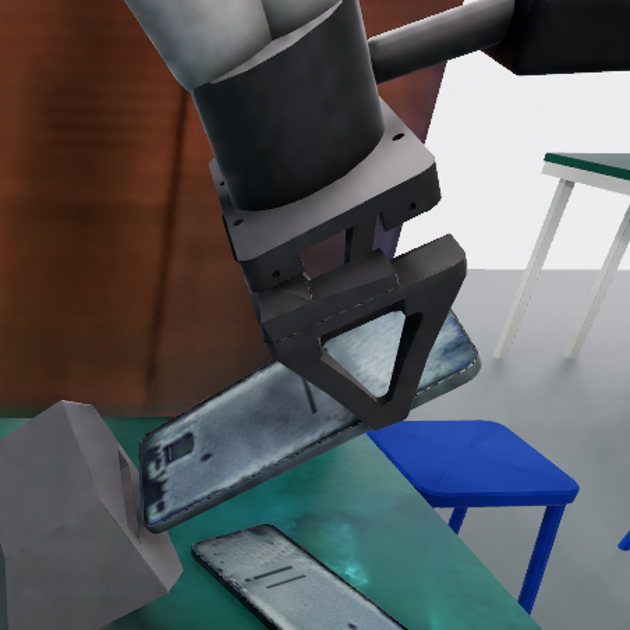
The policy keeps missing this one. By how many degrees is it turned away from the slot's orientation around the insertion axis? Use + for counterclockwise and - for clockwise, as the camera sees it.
7.9°
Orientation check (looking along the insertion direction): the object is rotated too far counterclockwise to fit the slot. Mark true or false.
True
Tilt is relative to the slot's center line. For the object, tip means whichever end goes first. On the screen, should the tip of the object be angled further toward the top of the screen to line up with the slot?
No
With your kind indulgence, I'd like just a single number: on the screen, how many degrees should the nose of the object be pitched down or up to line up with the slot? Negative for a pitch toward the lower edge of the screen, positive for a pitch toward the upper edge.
-1.5°
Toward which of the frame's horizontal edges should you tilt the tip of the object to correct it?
Toward the bottom edge
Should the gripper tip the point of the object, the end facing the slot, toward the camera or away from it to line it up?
Toward the camera
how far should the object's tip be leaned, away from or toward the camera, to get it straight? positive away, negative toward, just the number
-9.5°
